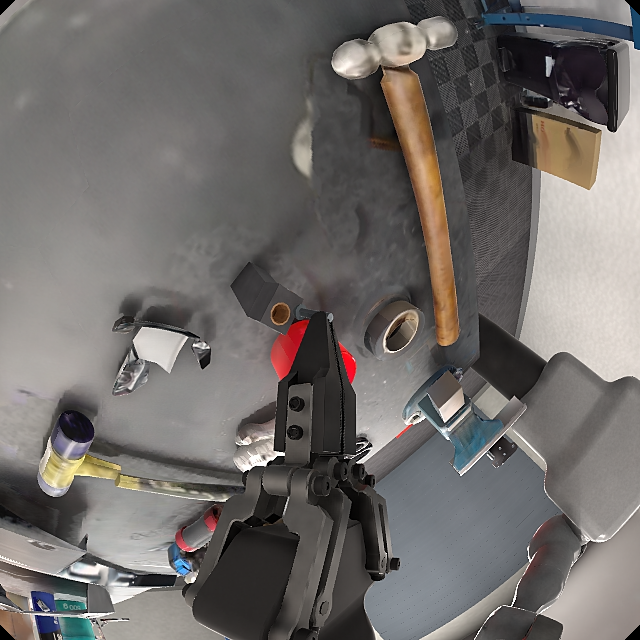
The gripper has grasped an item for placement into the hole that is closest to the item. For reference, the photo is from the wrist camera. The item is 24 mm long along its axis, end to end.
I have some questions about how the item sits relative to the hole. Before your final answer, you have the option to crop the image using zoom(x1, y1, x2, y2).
zoom(260, 250, 360, 350)
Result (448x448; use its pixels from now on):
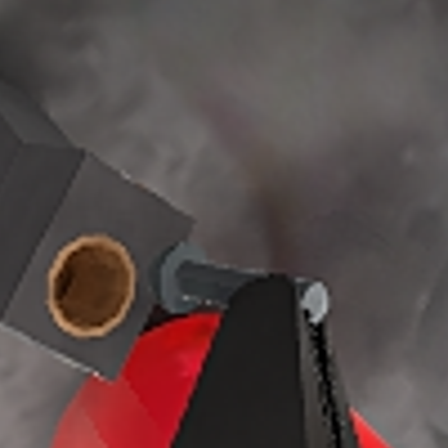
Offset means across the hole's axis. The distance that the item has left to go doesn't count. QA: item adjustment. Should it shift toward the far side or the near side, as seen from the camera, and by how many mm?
Near side, 3.2 mm
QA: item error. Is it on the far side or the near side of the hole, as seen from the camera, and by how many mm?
Far side, 3.2 mm
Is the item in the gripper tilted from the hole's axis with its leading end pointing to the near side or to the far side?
near side
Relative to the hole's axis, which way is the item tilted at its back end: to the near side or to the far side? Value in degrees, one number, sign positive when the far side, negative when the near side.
11
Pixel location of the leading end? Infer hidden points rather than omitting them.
(161, 273)
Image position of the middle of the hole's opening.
(92, 286)
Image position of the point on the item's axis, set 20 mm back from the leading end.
(296, 300)
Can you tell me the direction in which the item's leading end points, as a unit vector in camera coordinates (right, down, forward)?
[-0.71, -0.15, 0.69]
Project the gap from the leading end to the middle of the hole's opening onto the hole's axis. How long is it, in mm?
8.5 mm
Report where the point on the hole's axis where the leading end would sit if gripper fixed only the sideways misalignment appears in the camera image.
(127, 297)
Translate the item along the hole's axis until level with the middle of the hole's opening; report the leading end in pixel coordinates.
(124, 263)
